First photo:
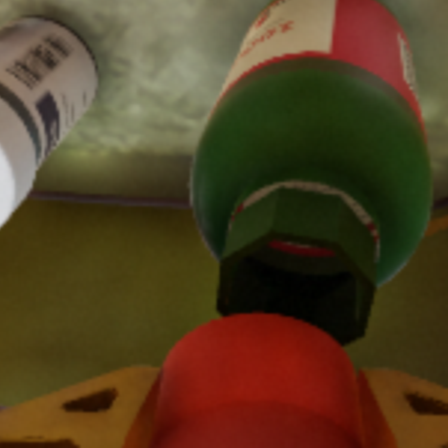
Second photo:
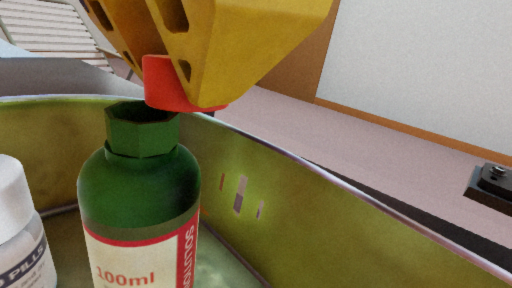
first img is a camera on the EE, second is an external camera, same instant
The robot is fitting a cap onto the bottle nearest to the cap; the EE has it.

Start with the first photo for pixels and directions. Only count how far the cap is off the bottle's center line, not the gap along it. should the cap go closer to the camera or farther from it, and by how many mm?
closer to the camera, 13.9 mm
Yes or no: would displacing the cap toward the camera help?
Yes
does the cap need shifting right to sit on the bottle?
yes
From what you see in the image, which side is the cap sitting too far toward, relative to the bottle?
The left
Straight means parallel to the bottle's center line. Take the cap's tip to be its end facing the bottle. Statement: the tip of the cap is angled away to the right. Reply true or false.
false
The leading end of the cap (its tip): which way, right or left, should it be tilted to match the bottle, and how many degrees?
Right, 7°
